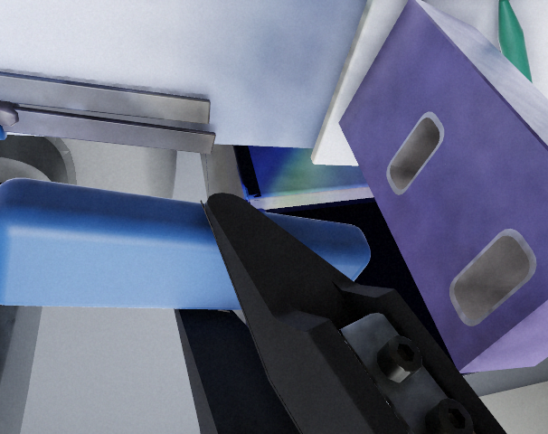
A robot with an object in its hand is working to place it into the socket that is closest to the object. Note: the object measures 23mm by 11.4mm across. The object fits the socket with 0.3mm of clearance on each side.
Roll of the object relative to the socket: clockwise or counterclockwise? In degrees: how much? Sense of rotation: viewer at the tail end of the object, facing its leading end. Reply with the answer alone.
Counterclockwise, 1 deg
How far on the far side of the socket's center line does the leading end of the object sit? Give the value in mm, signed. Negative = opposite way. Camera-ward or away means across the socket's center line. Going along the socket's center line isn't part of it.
14.7
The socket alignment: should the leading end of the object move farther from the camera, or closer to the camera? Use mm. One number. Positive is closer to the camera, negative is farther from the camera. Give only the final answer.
14.7
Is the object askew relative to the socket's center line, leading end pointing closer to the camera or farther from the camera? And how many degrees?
0 deg
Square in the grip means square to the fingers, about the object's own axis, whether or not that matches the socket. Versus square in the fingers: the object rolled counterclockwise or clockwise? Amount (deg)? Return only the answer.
Counterclockwise, 1 deg
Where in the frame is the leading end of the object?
[349, 269]
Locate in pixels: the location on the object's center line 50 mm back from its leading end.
[113, 250]
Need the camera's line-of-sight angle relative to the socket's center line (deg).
40 deg
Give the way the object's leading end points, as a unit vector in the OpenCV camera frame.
[0.83, 0.13, 0.54]
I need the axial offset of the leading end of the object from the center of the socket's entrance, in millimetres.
31.6 mm
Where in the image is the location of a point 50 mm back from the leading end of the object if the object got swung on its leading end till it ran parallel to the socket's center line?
[113, 254]
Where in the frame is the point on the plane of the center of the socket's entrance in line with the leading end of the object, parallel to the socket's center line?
[445, 275]
